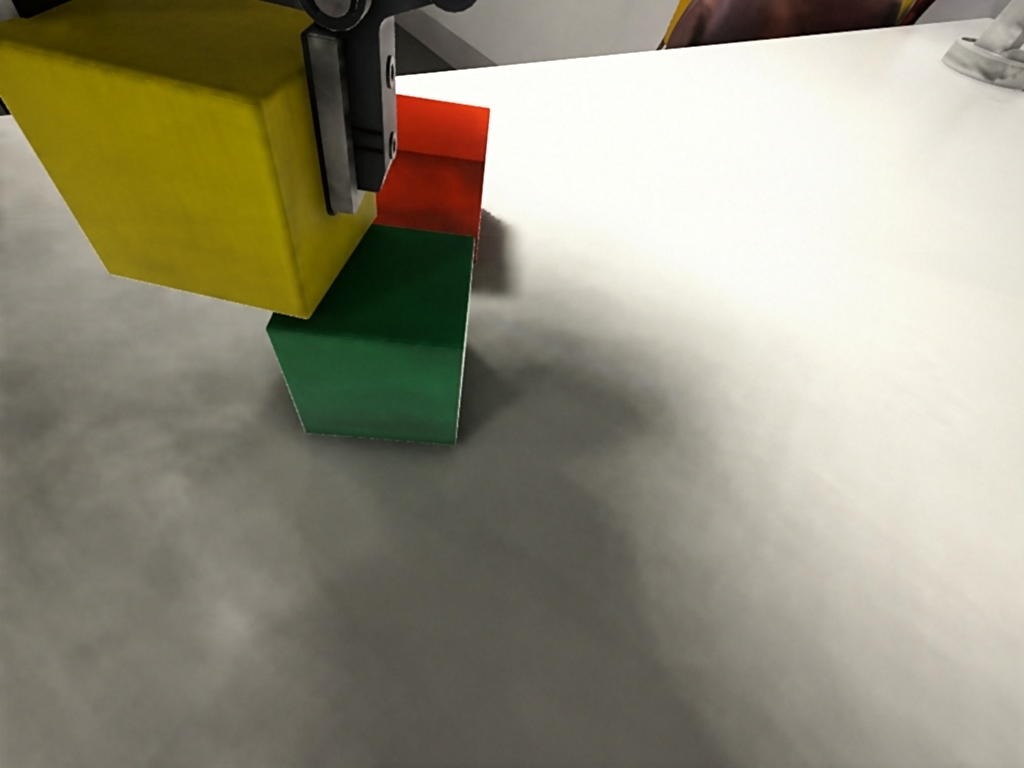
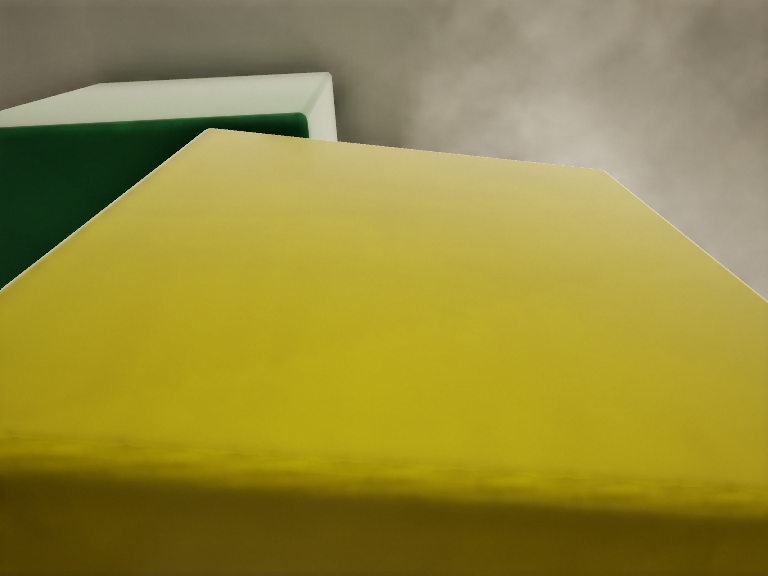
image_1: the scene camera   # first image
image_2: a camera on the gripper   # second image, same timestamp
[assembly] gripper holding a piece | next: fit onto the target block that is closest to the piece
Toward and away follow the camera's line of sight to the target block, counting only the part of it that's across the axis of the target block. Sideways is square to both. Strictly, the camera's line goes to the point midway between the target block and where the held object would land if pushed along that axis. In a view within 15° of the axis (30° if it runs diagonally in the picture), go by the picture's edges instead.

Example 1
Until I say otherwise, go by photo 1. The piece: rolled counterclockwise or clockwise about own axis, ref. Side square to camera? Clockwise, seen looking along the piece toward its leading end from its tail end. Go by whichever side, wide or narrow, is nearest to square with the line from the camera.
Clockwise

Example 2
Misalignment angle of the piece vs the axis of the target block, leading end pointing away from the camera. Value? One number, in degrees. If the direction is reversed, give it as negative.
-1

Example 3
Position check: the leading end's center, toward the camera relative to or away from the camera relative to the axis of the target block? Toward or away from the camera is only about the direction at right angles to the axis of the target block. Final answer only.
Away

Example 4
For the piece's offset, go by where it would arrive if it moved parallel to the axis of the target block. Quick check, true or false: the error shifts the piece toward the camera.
False

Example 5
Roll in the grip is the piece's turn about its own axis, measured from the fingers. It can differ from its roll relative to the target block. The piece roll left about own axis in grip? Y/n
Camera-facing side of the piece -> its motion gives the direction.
Yes

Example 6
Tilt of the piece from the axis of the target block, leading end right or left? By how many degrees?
Left, 2 degrees

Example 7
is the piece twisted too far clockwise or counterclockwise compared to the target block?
clockwise

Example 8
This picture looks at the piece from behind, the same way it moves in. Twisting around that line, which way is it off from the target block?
Clockwise.
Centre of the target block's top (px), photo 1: (383, 275)
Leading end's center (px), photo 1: (259, 242)
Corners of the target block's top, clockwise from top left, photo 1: (316, 214), (476, 234), (464, 349), (262, 329)
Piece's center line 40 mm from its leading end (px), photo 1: (212, 79)
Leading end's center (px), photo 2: (387, 316)
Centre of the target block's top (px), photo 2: (159, 293)
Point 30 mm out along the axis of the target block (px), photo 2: (48, 444)
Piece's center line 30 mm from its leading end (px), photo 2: (391, 489)
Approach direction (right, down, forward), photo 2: [-0.02, -0.48, 0.88]
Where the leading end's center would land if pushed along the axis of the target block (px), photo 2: (387, 302)
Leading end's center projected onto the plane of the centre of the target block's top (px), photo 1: (263, 253)
